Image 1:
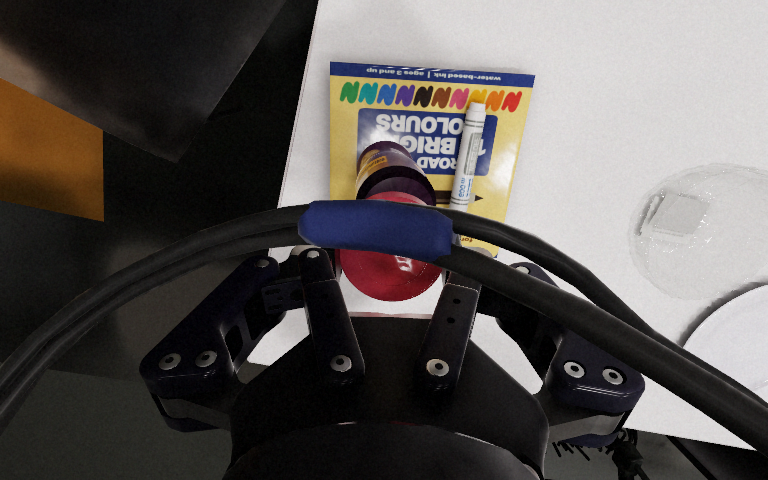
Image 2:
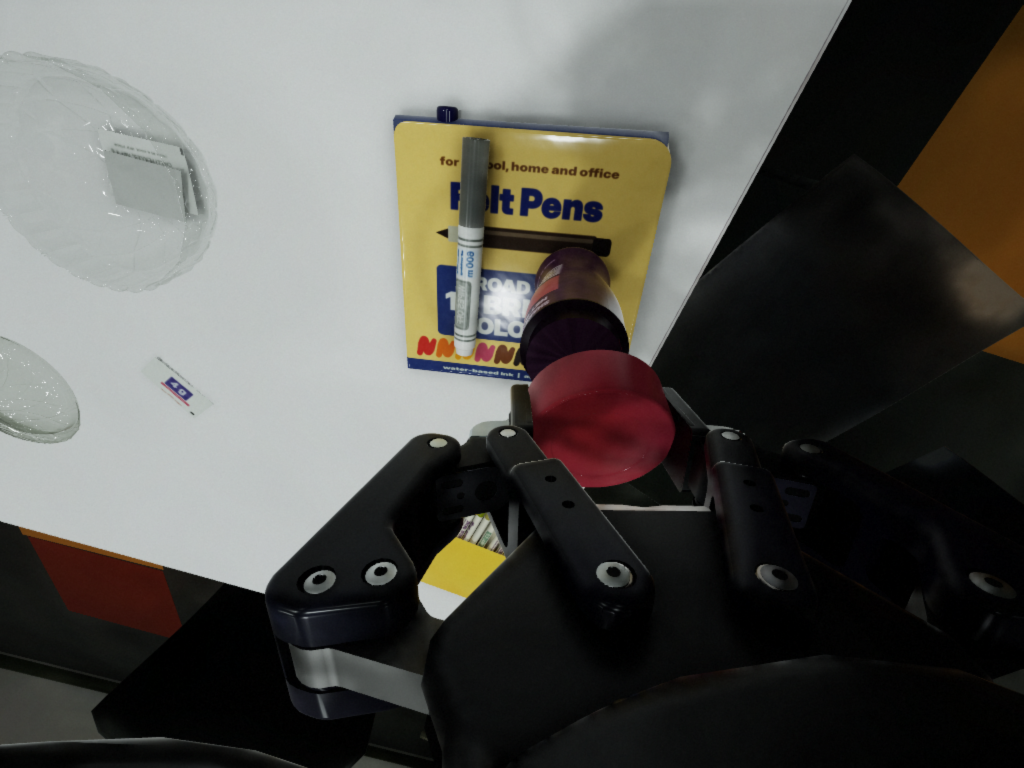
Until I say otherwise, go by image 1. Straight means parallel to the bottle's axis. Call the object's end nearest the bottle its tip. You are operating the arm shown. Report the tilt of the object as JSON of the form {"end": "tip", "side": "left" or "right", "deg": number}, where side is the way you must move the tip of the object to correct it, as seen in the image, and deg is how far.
{"end": "tip", "side": "left", "deg": 3}
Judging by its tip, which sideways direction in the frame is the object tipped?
Right
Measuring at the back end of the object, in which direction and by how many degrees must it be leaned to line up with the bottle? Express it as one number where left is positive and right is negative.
-3°
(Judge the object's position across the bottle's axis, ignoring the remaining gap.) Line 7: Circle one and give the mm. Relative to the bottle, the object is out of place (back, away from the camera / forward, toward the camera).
Back, away from the camera, 0.9 mm
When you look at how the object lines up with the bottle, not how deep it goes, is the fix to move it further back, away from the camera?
No
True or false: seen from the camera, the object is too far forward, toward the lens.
False
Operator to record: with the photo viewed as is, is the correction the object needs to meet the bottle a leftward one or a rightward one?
Rightward
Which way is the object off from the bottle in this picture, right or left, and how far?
Left, 6.6 mm
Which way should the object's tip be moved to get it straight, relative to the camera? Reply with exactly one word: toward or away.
toward
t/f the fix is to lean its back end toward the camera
false
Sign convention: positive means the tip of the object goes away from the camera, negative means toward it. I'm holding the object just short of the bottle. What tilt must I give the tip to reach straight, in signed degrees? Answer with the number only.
-11
